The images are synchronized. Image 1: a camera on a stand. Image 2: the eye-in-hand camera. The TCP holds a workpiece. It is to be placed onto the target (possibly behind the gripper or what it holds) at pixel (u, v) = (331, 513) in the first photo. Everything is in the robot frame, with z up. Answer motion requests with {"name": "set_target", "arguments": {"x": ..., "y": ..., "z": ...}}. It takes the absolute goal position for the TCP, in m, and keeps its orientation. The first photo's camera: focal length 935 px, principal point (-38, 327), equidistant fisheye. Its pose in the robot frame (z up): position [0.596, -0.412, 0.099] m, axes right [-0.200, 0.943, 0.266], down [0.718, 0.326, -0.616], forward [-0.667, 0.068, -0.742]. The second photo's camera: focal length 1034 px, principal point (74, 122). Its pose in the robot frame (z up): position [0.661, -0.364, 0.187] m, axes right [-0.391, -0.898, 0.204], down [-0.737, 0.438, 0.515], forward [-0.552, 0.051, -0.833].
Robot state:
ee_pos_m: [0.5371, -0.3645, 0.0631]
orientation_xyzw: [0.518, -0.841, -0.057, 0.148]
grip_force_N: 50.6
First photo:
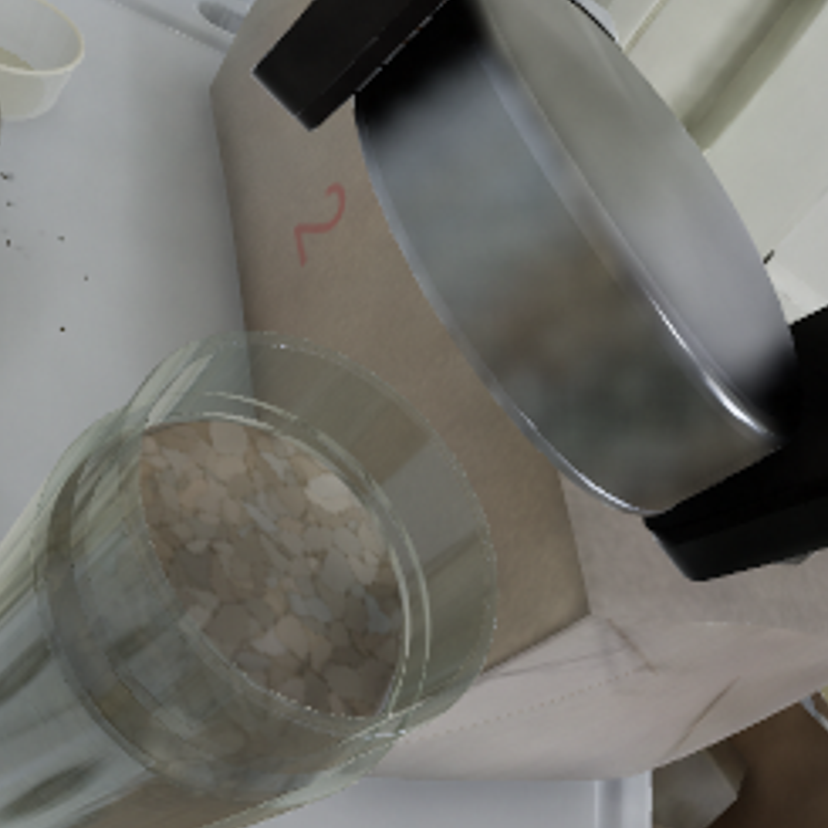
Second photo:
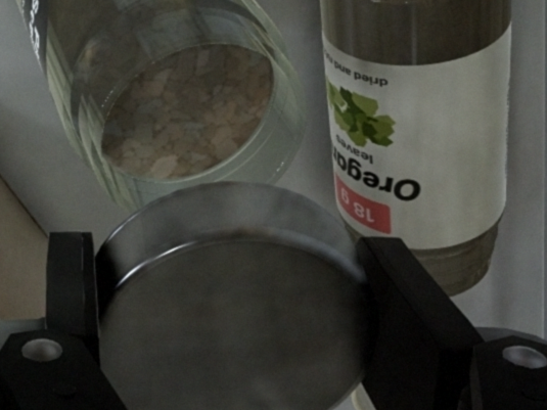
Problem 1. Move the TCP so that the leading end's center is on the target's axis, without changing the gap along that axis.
{"name": "set_target", "arguments": {"x": 0.5509, "y": -0.3731, "z": 0.0631}}
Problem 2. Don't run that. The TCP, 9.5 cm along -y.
{"name": "set_target", "arguments": {"x": 0.5371, "y": -0.4595, "z": 0.0631}}
